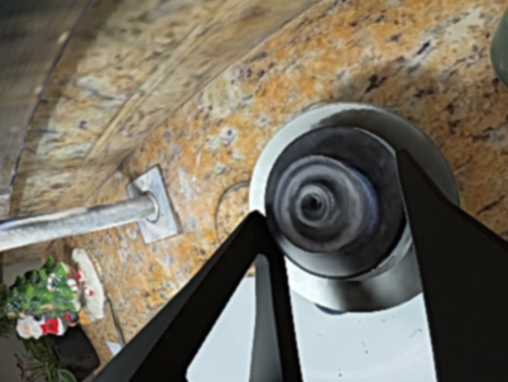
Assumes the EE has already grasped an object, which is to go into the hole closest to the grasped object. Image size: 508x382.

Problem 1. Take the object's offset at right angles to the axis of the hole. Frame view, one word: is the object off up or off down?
up

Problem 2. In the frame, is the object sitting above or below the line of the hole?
Above

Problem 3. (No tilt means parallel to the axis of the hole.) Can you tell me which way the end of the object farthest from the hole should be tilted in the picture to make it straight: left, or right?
Right

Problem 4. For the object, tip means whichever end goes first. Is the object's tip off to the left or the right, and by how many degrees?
The right, 4°

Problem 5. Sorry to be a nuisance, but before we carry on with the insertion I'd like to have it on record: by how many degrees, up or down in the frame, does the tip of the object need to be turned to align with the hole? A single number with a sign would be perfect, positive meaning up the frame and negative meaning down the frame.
+10°

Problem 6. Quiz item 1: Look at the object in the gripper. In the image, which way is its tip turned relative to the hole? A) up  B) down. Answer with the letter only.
B

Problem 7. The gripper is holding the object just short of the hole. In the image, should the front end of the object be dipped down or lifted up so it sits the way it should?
up
